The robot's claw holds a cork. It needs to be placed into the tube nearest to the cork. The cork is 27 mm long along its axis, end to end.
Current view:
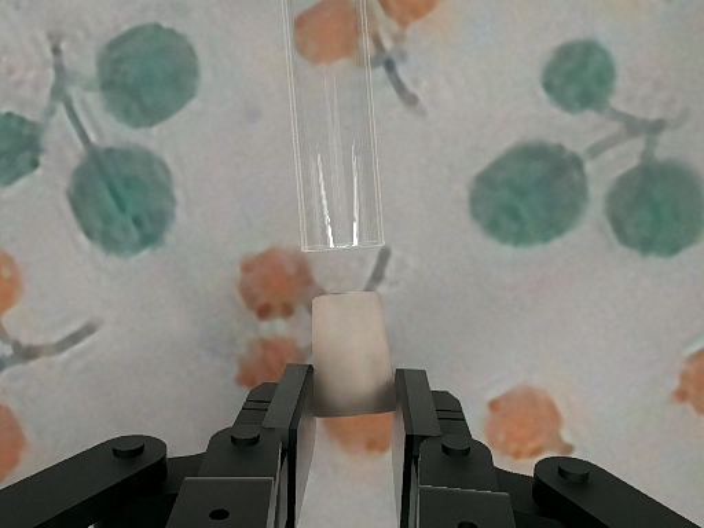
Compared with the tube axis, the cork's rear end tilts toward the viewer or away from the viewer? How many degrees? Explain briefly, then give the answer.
Leading end at [346, 295]
20 mm back along its center line: [353, 382]
If it were straight, that would be at [353, 380]
The difference has a component of 3.3 px toward the viewer
At about 0.87 px/mm, that's 3.3 / 0.87 = 3.8 mm
Its rear end leans asin(3.8 / 20) = 11° that way, so its leading end points away from the viewer
Answer: 11° toward
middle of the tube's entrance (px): [343, 248]
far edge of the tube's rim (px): [343, 248]
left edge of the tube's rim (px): [306, 251]
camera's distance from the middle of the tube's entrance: 15.7 cm
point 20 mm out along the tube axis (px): [350, 332]
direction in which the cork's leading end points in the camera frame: [-0.08, -0.98, 0.16]
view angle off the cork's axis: 83°
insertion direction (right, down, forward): [-0.08, -1.00, -0.03]
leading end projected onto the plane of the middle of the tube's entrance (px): [342, 248]
